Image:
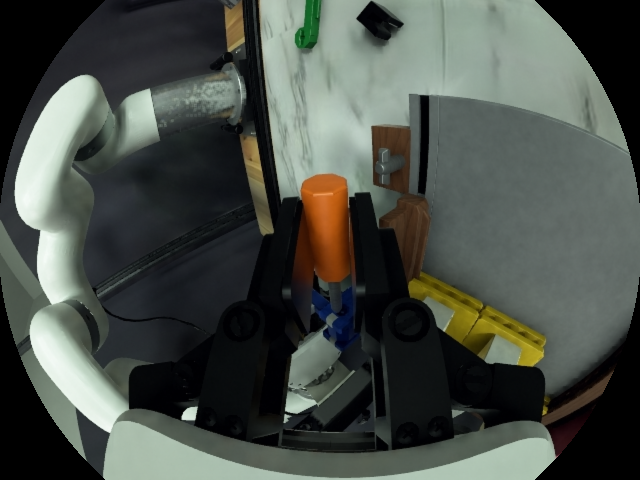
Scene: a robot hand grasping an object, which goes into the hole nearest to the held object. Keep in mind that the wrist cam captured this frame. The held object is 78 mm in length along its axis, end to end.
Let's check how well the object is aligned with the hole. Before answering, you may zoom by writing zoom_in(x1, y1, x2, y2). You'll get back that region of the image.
zoom_in(280, 260, 380, 360)
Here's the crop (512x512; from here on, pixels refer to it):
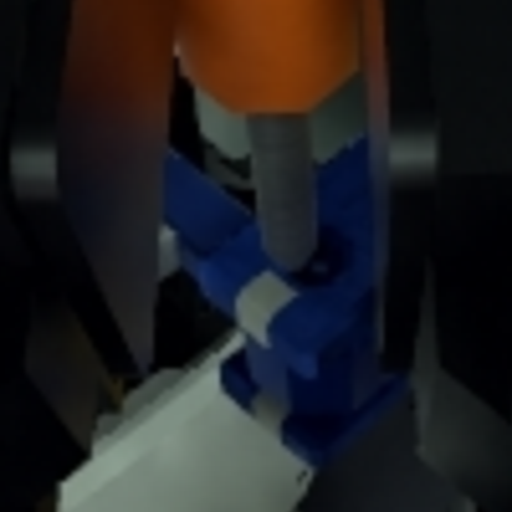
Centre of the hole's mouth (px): x=314, y=256
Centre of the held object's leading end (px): x=291, y=259
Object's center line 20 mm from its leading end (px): x=281, y=155
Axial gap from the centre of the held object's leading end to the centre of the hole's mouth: 2 mm
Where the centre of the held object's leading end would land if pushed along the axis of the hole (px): x=292, y=270

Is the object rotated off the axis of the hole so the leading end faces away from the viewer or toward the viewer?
Away

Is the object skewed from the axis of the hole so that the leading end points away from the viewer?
Yes
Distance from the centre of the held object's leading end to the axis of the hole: 3 mm
